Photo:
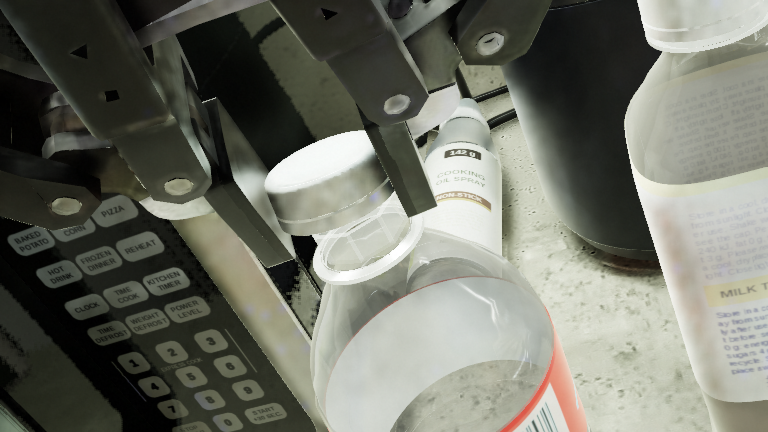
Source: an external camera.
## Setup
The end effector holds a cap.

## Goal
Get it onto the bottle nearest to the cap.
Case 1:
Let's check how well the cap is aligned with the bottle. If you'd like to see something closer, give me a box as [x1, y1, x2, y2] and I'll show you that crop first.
[230, 110, 410, 290]
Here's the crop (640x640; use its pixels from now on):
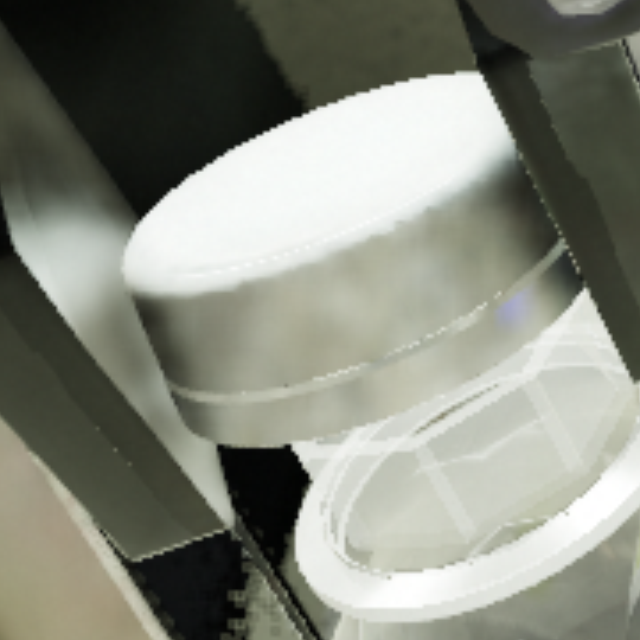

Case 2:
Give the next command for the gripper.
Swing the cap's tail end 5.1° left and 6.7° toward the camera, pivoting on its lower end. Move the cap 1 mm right and 5 mm away from the camera. Then slide it straight on.

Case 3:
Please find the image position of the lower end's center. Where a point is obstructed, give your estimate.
[390, 330]

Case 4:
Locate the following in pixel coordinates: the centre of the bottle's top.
[424, 347]

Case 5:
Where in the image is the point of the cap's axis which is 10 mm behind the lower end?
[328, 191]

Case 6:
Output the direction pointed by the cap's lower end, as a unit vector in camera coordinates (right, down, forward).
[0.36, 0.85, 0.39]

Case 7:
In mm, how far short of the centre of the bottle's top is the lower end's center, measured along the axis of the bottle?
5 mm

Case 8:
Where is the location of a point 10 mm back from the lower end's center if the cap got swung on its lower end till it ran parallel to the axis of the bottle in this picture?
[318, 203]

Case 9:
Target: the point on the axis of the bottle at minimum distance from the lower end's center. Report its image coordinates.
[393, 291]

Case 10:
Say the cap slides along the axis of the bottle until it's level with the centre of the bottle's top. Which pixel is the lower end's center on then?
[422, 387]
